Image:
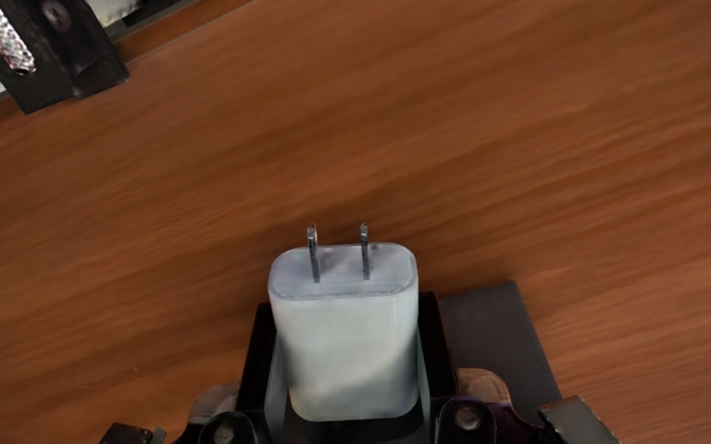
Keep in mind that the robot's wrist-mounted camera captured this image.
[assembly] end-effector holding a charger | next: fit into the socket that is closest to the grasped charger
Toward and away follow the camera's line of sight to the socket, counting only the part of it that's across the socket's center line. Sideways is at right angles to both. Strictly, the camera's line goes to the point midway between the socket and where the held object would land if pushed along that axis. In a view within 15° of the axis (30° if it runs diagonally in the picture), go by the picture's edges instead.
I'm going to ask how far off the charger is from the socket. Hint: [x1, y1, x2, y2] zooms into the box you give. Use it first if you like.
[160, 110, 480, 430]
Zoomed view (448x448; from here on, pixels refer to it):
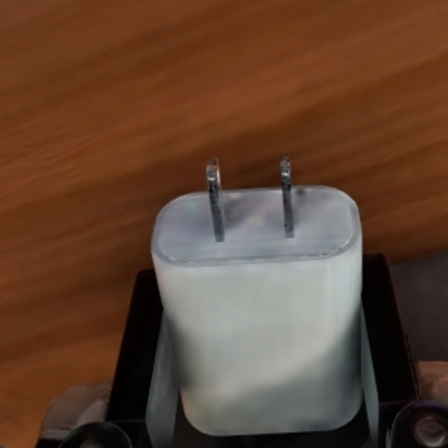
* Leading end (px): (272, 390)
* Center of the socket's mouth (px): (285, 421)
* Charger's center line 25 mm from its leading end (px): (264, 308)
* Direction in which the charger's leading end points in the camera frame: [0.07, 0.83, 0.55]
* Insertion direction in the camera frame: [0.33, 0.79, 0.53]
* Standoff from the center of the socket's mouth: 7.7 mm
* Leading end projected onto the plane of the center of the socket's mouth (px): (283, 411)
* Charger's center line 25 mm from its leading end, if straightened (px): (232, 314)

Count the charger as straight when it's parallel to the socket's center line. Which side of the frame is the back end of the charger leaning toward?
Right

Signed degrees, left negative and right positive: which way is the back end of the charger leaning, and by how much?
+14.2°

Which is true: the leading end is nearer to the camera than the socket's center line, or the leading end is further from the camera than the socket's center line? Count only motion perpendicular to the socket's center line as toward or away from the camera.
Further

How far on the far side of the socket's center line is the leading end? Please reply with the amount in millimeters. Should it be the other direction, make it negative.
2.7
